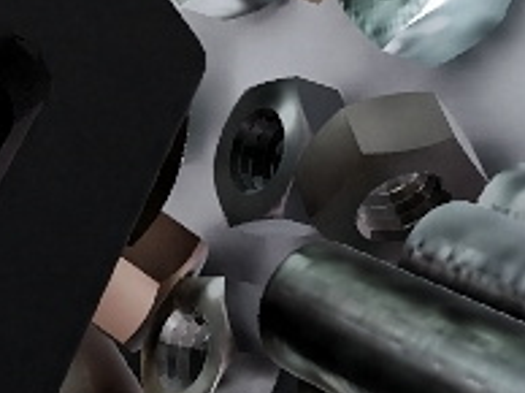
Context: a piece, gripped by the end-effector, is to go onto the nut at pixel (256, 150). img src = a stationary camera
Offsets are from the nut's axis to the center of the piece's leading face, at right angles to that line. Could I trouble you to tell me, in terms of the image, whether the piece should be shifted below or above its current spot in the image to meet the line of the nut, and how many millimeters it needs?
Above, 2.0 mm
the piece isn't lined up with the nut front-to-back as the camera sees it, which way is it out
forward, toward the camera
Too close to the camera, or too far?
Too close.
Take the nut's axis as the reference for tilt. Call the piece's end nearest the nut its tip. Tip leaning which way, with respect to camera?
Toward the camera.
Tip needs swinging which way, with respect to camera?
Away from the camera.
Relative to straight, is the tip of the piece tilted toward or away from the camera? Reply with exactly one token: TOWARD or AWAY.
TOWARD
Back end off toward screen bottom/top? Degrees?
Toward screen bottom, 4°
